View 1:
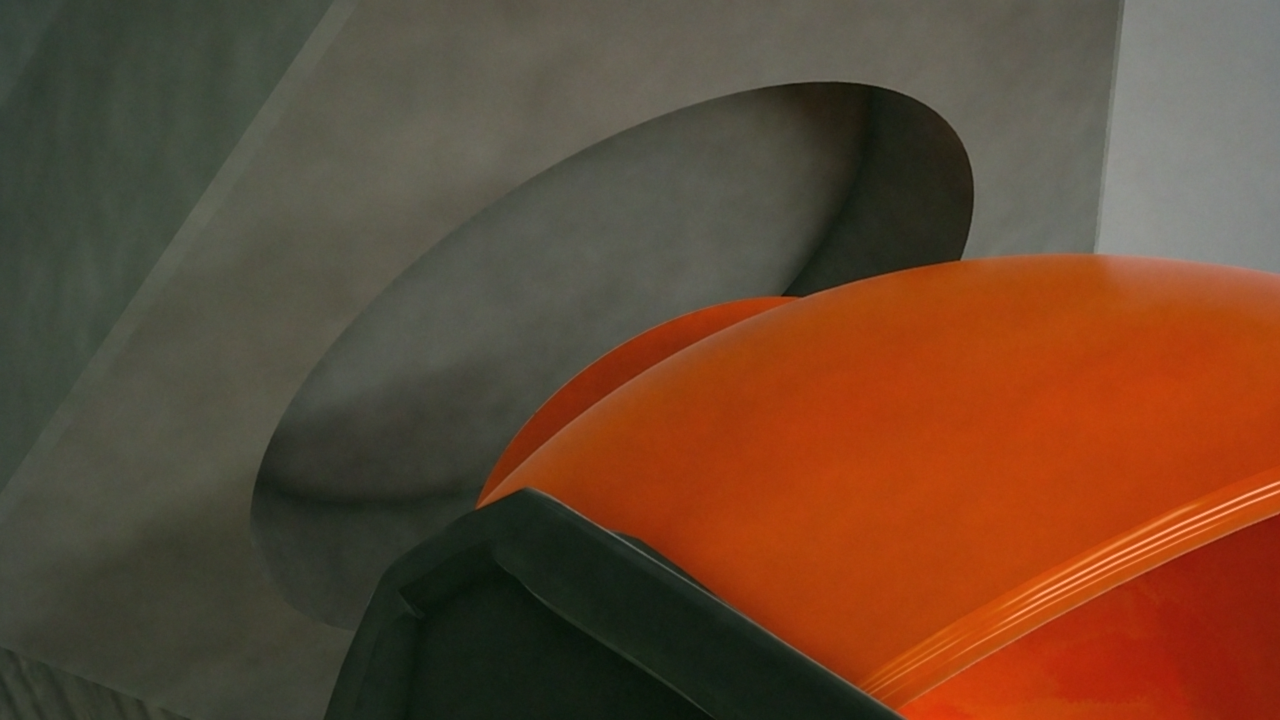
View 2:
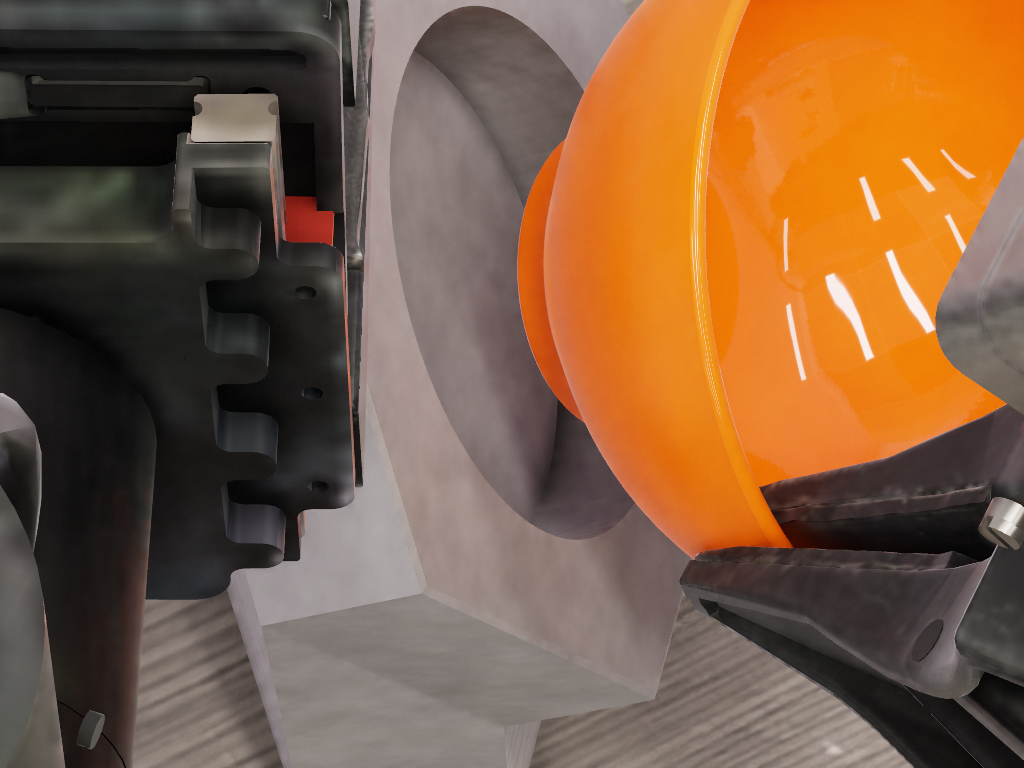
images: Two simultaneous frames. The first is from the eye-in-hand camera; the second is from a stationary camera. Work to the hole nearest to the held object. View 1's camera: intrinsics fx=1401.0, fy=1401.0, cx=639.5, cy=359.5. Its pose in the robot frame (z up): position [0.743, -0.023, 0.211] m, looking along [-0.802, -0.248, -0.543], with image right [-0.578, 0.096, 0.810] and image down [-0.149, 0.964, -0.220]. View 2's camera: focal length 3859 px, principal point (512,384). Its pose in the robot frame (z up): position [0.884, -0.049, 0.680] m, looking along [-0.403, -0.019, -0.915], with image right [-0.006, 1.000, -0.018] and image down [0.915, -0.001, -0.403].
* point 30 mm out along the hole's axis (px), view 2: (701,230)
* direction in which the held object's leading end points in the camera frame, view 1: [-0.41, -0.62, 0.67]
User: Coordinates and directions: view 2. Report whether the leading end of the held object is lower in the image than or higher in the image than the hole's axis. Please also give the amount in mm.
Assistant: 3.9 mm lower
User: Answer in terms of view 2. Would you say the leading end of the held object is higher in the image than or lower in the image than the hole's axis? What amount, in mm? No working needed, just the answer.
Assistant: 3.9 mm lower
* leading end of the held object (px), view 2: (608,278)
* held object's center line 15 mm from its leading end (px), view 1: (764,597)
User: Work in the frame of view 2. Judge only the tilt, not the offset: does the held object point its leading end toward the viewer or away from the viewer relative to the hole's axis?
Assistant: away
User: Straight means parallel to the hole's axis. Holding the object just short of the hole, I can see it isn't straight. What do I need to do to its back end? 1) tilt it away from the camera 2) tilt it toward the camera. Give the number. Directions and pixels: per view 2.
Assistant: 1
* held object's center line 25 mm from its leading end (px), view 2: (741,269)
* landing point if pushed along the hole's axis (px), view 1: (622,377)
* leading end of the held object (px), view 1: (693,487)
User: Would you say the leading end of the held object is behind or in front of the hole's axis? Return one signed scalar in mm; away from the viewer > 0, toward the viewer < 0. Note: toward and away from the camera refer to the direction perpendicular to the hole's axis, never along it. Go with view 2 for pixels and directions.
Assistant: -4.6
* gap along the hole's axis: 14.8 mm
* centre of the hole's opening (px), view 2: (533,271)
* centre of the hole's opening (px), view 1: (639,398)
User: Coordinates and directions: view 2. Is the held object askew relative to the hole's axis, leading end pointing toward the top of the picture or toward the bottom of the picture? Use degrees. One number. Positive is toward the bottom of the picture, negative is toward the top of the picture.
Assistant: -8
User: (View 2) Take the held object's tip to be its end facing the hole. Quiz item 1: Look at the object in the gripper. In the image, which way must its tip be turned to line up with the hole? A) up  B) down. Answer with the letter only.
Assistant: B
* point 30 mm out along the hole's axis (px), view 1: (786,626)
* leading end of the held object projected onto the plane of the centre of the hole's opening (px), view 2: (526,298)
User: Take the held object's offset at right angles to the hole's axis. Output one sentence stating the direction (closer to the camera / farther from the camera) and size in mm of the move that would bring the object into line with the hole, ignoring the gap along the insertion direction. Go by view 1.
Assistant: Move it 6.0 mm farther from the camera.
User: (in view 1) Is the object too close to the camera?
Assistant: Yes.
